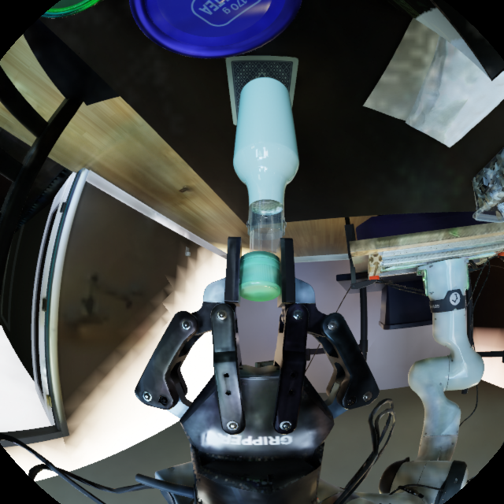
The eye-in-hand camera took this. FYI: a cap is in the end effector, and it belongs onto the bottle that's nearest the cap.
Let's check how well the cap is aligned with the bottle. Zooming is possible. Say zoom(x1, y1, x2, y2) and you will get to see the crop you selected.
zoom(210, 240, 310, 340)
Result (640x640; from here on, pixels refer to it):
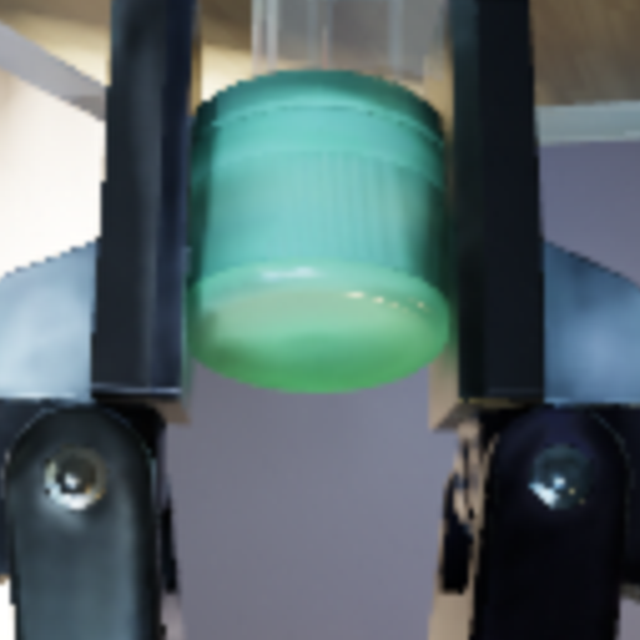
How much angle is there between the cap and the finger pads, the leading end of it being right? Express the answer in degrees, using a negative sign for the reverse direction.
1
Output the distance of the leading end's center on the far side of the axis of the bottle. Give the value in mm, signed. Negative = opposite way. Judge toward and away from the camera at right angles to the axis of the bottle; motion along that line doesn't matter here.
1.9
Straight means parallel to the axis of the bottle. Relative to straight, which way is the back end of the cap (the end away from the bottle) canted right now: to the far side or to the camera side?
Camera side
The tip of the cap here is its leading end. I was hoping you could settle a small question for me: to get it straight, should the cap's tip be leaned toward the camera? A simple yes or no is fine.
Yes
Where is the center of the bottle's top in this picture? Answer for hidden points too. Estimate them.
(358, 92)
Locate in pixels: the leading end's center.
(316, 145)
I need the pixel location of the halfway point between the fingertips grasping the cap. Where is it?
(317, 18)
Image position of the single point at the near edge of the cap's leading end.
(315, 65)
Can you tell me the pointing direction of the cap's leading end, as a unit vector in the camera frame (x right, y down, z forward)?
[0.03, -0.81, 0.58]
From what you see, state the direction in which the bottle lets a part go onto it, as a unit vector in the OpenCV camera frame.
[0.02, -0.96, 0.27]
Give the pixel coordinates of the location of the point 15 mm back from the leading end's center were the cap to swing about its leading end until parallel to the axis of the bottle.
(313, 304)
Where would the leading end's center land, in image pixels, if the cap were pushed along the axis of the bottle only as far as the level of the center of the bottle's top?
(317, 97)
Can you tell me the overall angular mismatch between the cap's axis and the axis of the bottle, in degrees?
20
